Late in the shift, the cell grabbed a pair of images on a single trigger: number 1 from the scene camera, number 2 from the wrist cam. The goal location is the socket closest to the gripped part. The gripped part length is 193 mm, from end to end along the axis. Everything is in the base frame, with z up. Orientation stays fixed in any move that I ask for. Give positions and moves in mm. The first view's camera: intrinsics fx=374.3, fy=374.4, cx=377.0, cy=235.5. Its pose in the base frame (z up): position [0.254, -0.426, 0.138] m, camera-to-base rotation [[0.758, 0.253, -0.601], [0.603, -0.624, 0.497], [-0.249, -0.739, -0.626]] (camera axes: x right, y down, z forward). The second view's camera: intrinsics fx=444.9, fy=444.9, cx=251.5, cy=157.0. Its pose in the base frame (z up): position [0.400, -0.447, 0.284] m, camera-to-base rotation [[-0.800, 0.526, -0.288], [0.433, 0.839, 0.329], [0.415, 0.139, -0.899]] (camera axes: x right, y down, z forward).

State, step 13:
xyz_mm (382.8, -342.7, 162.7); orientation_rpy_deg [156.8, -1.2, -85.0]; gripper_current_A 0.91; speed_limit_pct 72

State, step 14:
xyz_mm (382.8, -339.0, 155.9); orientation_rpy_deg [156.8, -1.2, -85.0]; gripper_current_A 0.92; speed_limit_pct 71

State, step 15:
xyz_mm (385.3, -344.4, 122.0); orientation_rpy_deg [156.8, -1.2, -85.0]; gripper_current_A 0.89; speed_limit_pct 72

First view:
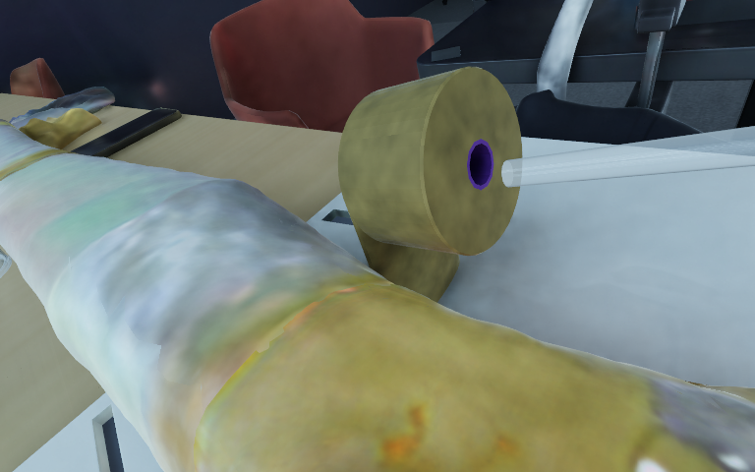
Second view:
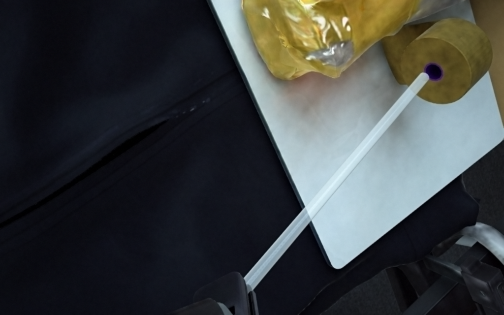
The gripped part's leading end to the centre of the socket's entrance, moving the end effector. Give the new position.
(378.8, -344.1, 123.1)
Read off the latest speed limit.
72%
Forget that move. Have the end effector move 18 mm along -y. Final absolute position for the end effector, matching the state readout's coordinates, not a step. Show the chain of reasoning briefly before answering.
Now at (385.3, -344.4, 122.0)
Move by (0.0, -18.0, 0.0)
x: 385.3 + 0.0 = 385.3
y: -344.4 - 18.0 = -362.4
z: 122.0 + 0.0 = 122.0
Answer: (385.3, -362.4, 122.0)
